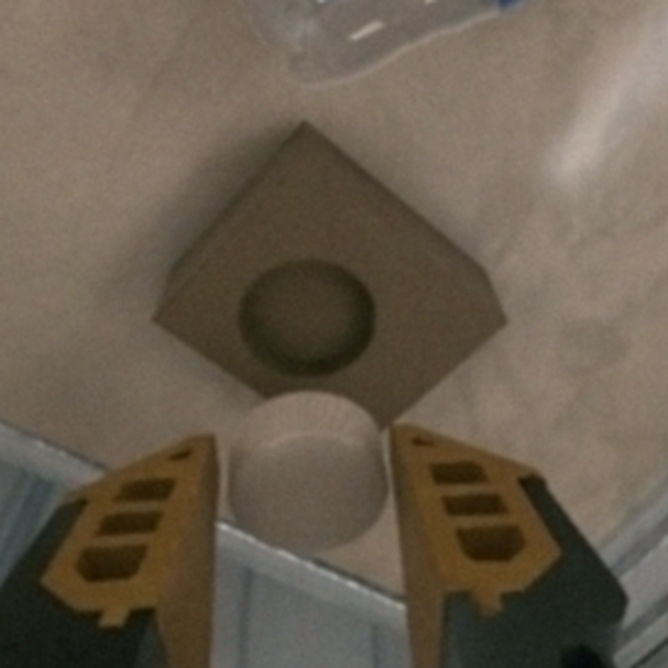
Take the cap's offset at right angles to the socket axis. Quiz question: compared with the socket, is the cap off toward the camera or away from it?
Away from it

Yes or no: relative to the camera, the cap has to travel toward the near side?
Yes

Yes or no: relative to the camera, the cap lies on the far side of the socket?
Yes

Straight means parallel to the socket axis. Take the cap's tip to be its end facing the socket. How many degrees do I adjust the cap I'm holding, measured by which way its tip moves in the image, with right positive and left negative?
3.3°

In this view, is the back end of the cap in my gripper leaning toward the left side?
No
